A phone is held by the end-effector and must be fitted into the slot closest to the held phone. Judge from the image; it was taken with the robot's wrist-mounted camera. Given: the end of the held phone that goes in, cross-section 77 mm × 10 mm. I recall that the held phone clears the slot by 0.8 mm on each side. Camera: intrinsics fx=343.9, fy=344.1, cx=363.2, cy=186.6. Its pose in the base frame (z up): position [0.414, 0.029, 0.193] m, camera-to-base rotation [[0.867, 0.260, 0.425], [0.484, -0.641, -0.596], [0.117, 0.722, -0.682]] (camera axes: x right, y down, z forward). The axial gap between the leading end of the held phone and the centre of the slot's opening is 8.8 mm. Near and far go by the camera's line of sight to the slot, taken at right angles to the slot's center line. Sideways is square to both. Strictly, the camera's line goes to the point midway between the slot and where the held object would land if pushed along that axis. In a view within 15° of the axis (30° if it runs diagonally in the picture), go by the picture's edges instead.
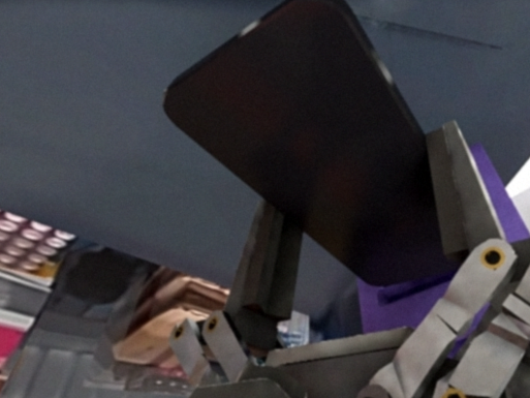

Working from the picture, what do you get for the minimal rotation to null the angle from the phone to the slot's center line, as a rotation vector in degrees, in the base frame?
[2, 3, 1]
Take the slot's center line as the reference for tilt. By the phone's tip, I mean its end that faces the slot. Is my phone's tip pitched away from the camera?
No.
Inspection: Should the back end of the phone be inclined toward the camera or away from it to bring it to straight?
The back end should be inclined 3° toward the camera.
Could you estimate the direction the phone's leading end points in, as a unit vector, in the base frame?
[0.86, -0.51, 0.07]
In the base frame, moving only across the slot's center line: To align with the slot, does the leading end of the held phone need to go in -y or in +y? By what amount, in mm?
-y, 1.2 mm
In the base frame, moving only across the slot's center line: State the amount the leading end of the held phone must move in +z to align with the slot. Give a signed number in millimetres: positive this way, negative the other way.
1.0
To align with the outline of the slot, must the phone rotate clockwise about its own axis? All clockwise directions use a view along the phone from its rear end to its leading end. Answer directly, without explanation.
No
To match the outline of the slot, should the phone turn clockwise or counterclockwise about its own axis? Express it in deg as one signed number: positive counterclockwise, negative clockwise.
8
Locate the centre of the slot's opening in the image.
(432,278)
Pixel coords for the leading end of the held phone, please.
(428,270)
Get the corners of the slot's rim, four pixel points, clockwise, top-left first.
(376,290), (489,246), (497,263), (379,307)
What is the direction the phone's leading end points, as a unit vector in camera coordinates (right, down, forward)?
[0.51, 0.60, 0.62]
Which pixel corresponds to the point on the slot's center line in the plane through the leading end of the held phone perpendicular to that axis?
(426,272)
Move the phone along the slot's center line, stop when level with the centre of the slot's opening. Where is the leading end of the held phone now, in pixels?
(433,275)
